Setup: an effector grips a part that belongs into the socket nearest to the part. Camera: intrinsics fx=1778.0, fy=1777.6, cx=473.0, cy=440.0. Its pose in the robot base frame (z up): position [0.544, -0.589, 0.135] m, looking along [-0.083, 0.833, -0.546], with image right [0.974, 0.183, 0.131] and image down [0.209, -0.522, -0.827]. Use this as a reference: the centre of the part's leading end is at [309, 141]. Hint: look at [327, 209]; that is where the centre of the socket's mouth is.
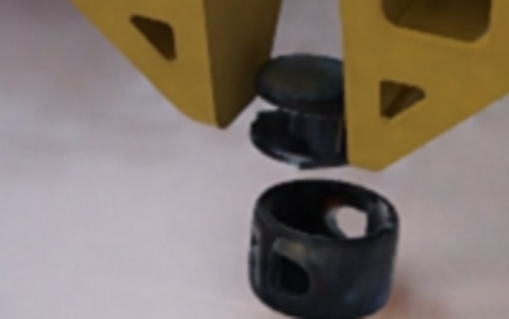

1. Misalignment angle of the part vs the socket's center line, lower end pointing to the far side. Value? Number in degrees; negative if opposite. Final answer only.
1
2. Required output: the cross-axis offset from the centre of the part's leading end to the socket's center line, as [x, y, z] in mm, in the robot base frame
[3.3, -2.6, 0.0]
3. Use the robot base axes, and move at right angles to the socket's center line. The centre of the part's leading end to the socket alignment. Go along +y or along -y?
-y
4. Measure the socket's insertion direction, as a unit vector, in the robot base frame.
[0.00, 0.00, -1.00]
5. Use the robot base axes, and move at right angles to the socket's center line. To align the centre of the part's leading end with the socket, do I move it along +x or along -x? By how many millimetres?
+x, 3 mm
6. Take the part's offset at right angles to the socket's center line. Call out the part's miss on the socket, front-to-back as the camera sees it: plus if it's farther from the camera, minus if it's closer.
+3 mm
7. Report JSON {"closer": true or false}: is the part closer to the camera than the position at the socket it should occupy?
{"closer": false}
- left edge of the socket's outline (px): [266, 202]
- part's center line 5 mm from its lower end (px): [312, 100]
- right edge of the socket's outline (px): [387, 215]
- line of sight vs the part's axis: 64°
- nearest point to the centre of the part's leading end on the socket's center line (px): [332, 156]
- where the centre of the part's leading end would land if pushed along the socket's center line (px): [304, 193]
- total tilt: 1°
